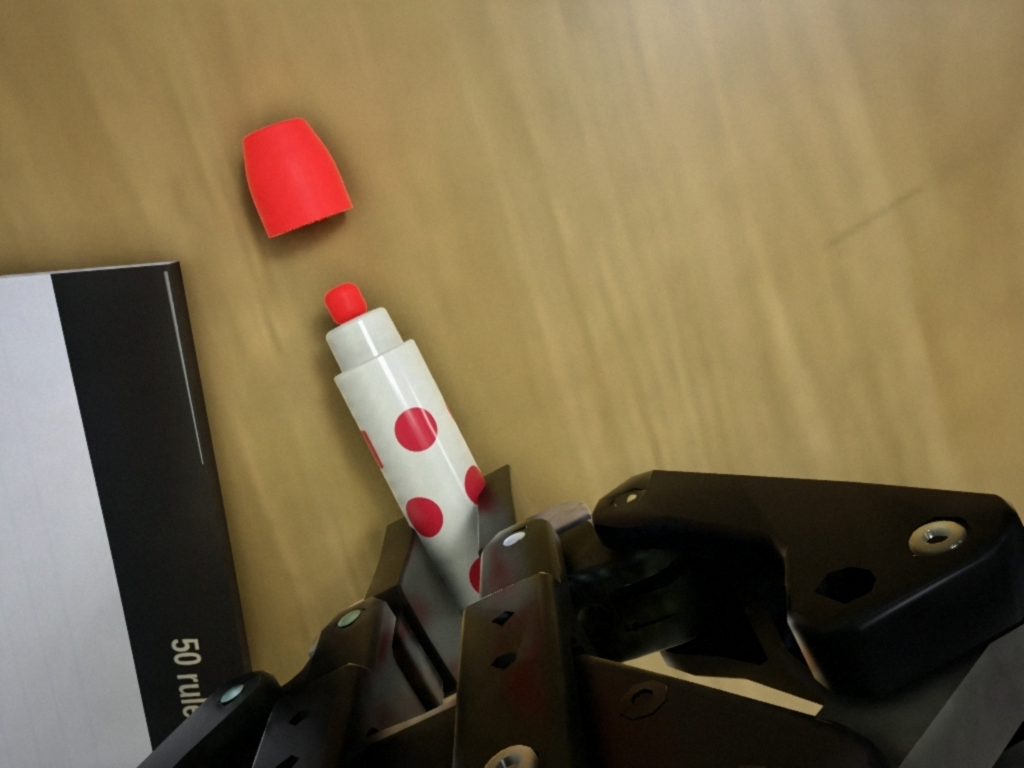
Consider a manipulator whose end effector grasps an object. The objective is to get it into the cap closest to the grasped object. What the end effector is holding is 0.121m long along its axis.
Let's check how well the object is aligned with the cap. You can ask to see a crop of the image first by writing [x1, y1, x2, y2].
[120, 130, 480, 490]
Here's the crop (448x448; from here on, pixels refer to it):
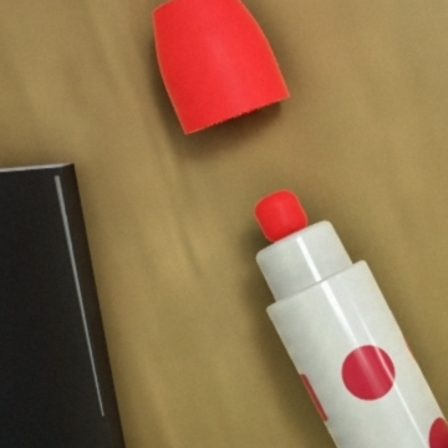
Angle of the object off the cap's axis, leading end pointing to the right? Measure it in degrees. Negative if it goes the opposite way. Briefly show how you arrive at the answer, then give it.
Leading end at [270, 195]
30 mm back along its center line: [359, 369]
If it were straight, that would be at [342, 372]
The difference has a component of 16.5 px to the right
At about 6.41 px/mm, that's 16.5 / 6.41 = 2.6 mm
Its rear end leans asin(2.6 / 30) = 5° that way, so its leading end points to the left
So: -5
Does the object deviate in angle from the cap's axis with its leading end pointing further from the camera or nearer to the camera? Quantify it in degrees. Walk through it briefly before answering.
If it were straight, the object would be seen about 94° from end-on
It's seen about 84° from end-on
Its rear end leans 94 - 84 = 10° nearer to the camera, so its leading end points further from the camera
So: further, 10 deg
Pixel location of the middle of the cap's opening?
[238, 115]
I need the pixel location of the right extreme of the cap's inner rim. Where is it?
[278, 100]
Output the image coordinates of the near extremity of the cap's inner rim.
[237, 114]
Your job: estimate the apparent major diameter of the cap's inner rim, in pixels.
85 px
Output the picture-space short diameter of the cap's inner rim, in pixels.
2 px
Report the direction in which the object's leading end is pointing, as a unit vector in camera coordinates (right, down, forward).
[-0.44, -0.89, -0.08]
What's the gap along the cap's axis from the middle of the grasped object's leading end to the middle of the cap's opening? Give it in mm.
13.0 mm
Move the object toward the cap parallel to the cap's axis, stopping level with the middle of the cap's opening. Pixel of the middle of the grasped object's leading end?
[237, 114]
